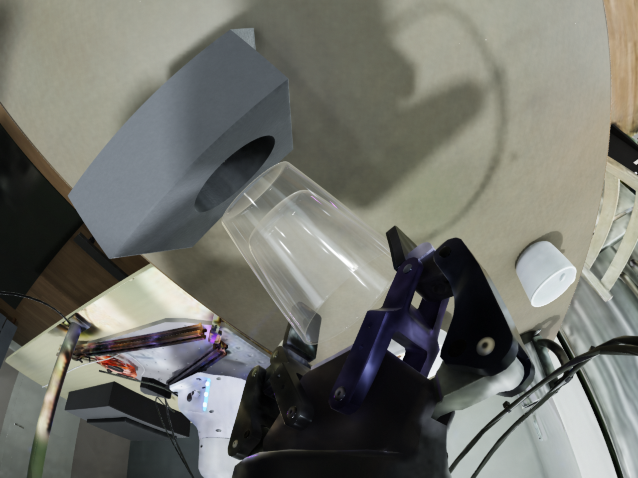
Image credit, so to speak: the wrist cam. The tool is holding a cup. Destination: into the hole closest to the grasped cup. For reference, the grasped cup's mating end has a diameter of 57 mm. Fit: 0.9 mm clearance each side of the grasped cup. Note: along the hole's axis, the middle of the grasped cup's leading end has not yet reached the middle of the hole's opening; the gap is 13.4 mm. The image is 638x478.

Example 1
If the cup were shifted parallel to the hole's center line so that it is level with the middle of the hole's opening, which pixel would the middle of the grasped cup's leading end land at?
(238,175)
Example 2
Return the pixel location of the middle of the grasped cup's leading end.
(254,192)
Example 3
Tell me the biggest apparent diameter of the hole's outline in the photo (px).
107
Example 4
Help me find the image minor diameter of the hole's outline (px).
31
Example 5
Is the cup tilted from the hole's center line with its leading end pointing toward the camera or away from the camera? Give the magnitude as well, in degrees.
1° toward
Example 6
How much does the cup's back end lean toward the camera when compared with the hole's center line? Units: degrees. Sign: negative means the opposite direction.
-1
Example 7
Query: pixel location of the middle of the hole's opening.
(235,175)
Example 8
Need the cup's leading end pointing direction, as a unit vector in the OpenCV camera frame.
[-0.68, -0.73, -0.07]
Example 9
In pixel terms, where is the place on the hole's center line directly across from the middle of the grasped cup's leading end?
(251,192)
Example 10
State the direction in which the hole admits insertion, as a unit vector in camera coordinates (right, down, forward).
[-0.69, -0.72, -0.06]
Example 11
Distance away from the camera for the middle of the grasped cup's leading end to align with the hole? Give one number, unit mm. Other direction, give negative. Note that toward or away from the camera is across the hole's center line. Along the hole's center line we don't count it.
-4
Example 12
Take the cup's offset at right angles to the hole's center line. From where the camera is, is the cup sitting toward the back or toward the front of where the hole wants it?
back
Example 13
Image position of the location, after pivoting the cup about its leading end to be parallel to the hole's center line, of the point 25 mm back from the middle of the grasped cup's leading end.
(284,224)
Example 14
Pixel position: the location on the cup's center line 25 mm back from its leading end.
(284,224)
